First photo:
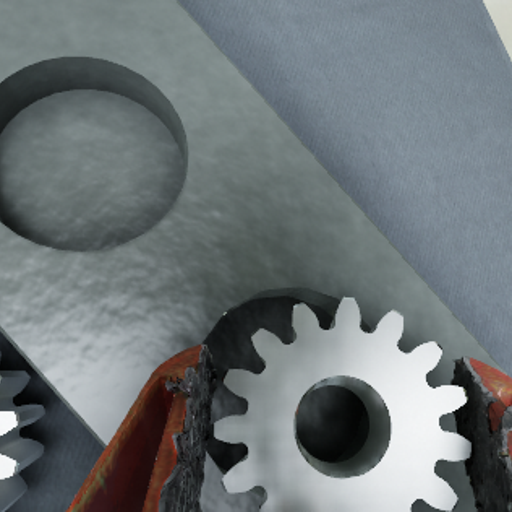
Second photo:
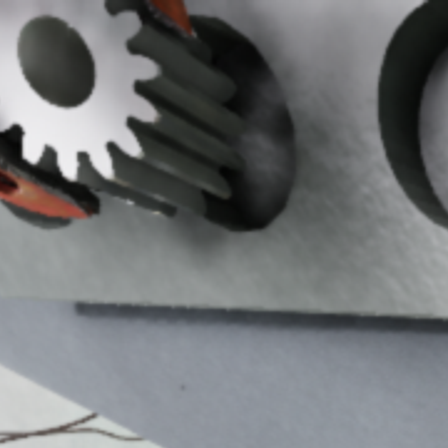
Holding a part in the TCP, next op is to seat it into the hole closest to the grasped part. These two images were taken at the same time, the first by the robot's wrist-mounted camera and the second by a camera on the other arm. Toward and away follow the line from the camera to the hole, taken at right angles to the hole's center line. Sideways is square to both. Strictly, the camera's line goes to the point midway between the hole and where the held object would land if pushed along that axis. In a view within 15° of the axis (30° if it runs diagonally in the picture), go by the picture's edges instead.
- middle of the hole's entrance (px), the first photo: [295, 389]
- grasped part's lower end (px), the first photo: [332, 423]
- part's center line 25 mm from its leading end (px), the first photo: [342, 425]
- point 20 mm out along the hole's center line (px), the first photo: [321, 391]
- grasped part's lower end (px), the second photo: [162, 121]
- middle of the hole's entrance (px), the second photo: [220, 130]
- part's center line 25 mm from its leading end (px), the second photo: [57, 63]
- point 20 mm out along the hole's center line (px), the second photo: [135, 102]
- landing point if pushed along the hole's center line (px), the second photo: [191, 130]
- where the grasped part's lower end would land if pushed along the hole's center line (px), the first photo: [322, 420]
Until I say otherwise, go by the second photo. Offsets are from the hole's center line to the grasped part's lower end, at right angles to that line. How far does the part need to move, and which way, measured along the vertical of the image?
2 mm toward the top
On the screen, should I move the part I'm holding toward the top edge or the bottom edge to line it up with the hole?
top
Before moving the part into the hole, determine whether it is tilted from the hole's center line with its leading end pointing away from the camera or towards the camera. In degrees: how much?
away, 10°
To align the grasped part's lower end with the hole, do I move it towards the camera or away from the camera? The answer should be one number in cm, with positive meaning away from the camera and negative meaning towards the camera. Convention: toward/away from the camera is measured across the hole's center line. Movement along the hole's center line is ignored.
-0.9
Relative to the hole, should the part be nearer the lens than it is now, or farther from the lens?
Nearer
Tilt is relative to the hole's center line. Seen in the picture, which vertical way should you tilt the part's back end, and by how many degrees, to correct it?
Down, 10°
